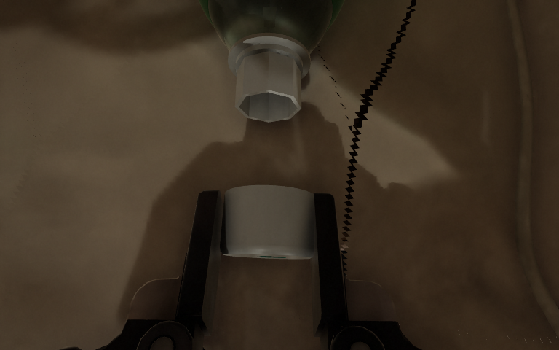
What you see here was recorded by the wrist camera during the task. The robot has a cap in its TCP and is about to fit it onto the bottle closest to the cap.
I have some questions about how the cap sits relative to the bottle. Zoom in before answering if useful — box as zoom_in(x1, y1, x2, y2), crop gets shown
zoom_in(140, 80, 410, 350)
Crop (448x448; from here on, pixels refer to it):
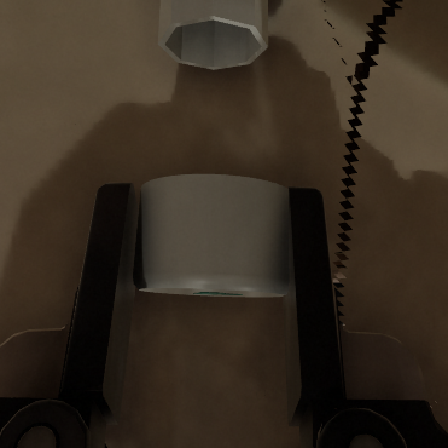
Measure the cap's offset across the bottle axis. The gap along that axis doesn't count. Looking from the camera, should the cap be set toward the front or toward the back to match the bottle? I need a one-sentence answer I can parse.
It should be set toward the back.
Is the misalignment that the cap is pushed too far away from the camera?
No
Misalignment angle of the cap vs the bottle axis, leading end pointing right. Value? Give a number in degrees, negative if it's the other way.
1
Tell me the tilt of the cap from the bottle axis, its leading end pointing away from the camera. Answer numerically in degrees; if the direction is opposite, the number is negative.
1
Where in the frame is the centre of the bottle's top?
[212, 46]
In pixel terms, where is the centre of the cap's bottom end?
[217, 194]
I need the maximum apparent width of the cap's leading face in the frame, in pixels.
152
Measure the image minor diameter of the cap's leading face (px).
35
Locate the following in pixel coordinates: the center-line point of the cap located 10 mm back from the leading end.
[214, 244]
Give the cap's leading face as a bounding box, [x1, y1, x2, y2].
[140, 173, 292, 209]
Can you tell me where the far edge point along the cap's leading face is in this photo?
[215, 209]
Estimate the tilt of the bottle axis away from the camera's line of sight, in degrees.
62
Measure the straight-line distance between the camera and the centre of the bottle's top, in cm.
11.9 cm
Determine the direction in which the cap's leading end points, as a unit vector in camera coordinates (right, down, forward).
[0.04, -0.95, 0.30]
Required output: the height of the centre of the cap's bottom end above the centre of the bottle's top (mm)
35
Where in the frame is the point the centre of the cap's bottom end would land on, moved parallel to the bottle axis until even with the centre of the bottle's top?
[221, 37]
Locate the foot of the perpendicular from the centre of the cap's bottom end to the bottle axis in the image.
[207, 198]
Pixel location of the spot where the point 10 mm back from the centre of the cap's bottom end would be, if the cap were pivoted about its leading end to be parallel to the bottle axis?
[215, 245]
